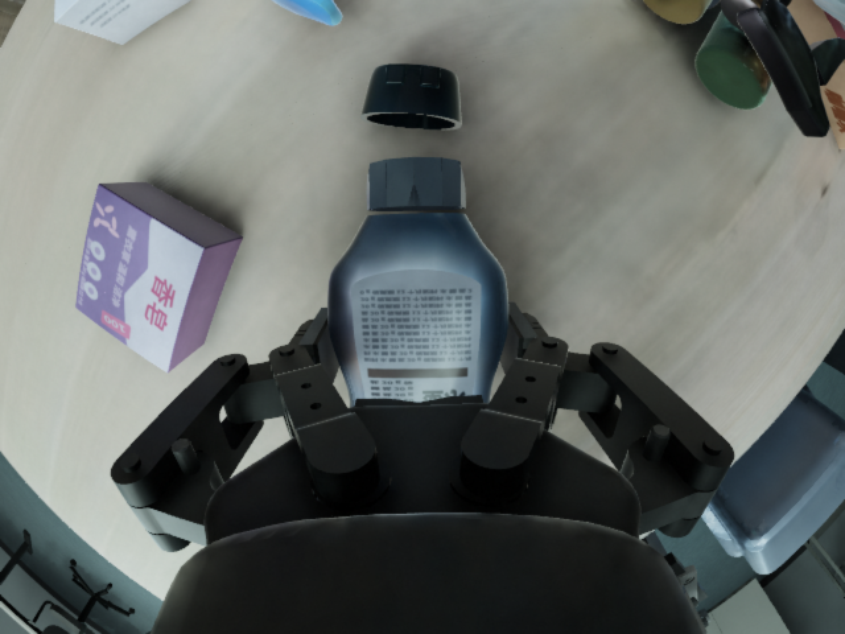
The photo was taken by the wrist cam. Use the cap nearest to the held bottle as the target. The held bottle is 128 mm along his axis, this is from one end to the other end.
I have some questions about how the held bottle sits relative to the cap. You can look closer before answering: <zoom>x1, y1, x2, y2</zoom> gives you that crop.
<zoom>200, 30, 670, 500</zoom>
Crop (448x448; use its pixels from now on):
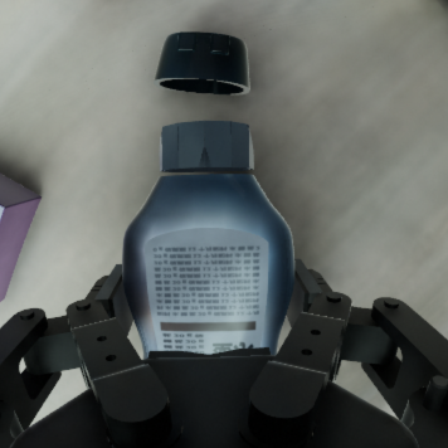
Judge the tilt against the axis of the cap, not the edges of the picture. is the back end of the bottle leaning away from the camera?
no
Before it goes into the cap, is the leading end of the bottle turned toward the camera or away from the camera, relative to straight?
away
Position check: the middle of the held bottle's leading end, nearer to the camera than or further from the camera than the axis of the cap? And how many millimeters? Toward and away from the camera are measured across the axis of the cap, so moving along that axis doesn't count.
Hard to tell from this view: somewhere between 24.0 mm nearer and 10.0 mm nearer. A closer look or another angle would help.
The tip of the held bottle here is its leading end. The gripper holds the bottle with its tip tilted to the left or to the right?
The tip is tilted to the left.
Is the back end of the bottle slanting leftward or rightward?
It slants rightward.
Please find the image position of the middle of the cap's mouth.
(201, 86)
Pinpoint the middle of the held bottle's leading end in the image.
(205, 128)
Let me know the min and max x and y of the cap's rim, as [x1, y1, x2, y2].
[159, 78, 243, 93]
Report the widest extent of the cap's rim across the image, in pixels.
84 px
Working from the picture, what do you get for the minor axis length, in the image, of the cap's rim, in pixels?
13 px
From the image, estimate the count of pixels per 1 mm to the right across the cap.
2.4
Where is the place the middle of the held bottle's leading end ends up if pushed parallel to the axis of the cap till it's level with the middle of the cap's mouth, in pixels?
(209, 81)
